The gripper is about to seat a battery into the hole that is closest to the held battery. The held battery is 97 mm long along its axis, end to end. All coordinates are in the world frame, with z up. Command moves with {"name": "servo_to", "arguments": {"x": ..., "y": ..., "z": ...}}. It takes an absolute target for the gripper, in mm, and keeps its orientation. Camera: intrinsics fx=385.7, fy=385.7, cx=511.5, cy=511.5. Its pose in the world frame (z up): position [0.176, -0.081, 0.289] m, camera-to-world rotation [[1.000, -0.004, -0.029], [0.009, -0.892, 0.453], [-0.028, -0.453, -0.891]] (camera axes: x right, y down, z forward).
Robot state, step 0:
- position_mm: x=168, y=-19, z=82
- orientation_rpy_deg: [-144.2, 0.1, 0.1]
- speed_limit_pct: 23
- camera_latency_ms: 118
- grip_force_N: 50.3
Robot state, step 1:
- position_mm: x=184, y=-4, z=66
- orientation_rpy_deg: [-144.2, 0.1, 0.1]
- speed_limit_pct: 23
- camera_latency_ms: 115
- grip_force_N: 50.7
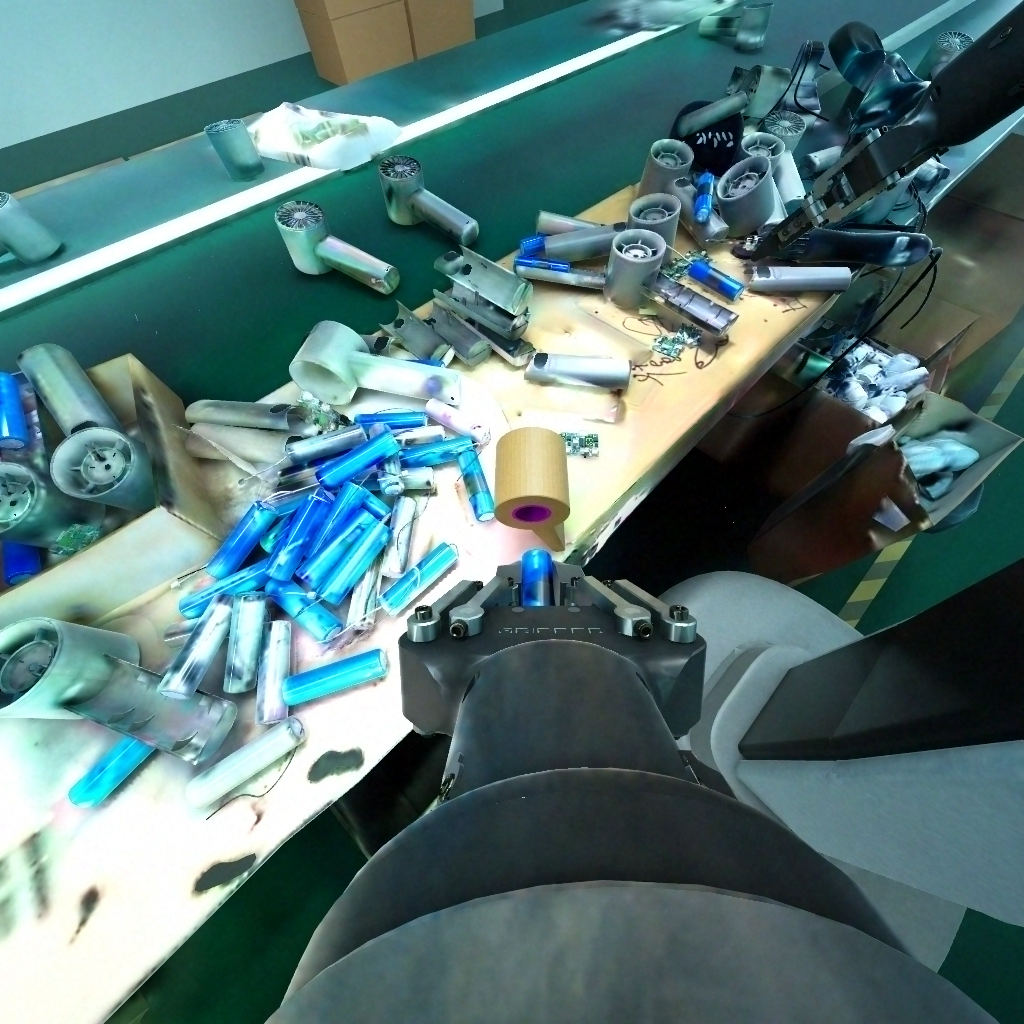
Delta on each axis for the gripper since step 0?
x=16, y=15, z=-16
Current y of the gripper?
-4 mm
